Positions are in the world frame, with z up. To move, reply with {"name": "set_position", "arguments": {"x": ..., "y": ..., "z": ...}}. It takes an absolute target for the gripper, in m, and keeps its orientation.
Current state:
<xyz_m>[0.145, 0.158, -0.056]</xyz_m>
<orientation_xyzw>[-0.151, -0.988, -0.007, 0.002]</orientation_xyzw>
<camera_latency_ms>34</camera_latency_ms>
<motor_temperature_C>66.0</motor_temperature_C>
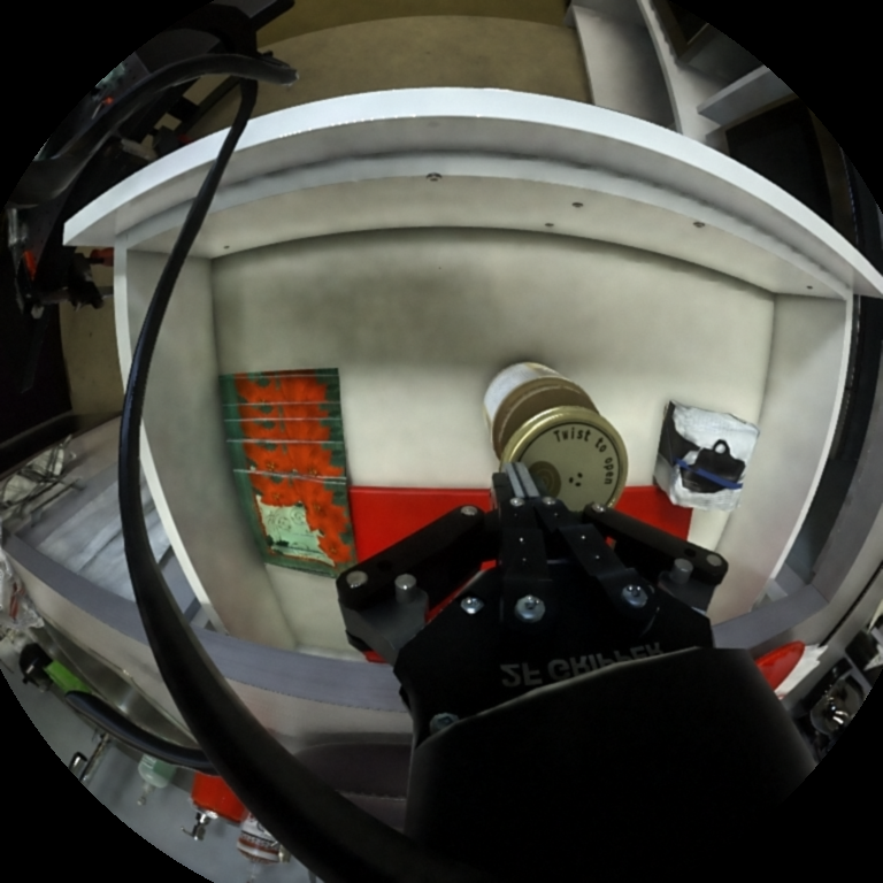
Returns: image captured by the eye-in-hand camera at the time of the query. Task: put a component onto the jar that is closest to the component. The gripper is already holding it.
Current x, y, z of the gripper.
[0.145, 0.158, -0.056]
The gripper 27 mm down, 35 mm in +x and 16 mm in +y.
{"name": "set_position", "arguments": {"x": 0.180, "y": 0.174, "z": -0.083}}
